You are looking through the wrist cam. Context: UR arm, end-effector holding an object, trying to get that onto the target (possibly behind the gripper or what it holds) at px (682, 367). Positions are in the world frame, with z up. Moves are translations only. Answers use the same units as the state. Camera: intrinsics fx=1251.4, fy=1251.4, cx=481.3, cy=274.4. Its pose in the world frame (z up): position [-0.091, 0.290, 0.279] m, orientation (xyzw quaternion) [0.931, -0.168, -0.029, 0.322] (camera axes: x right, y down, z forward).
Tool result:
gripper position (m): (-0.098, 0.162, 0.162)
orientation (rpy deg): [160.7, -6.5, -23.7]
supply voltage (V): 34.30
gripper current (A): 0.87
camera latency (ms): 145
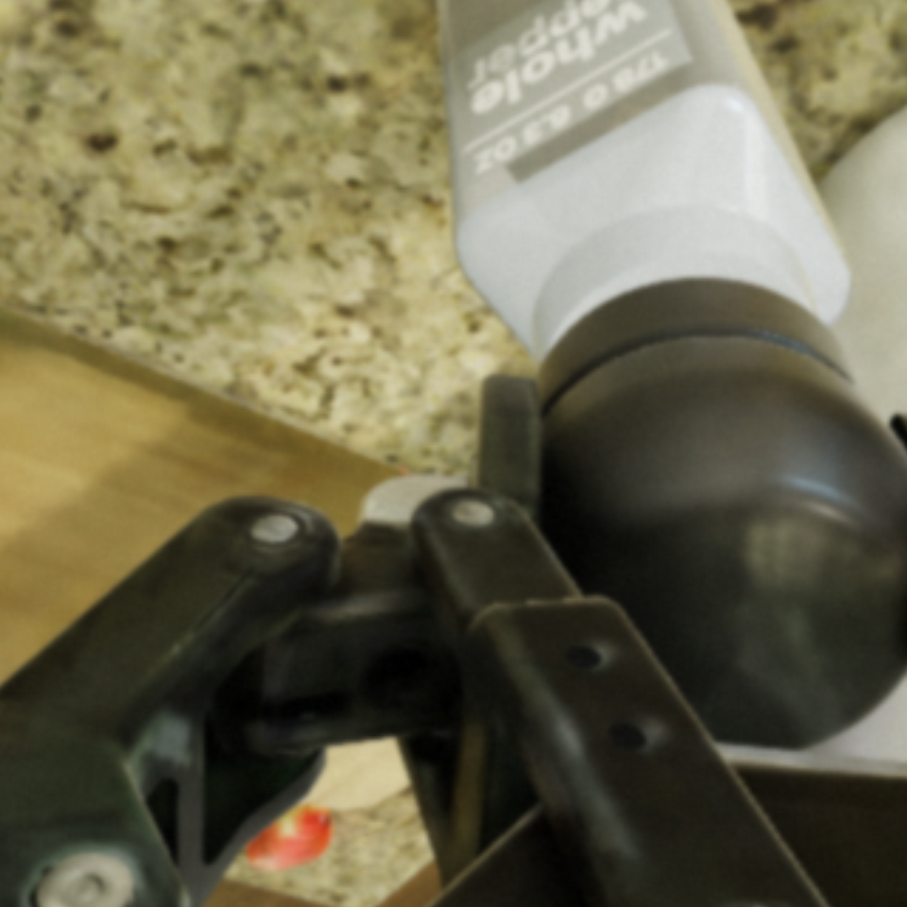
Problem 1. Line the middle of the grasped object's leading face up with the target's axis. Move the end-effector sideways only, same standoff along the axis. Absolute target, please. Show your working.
Now at (-0.098, 0.162, 0.162)
Move by (0.001, 0.000, 0.000)
x: -0.098 + 0.001 = -0.097
y: 0.162 + 0.000 = 0.162
z: 0.162 + 0.000 = 0.162
Answer: (-0.097, 0.162, 0.162)
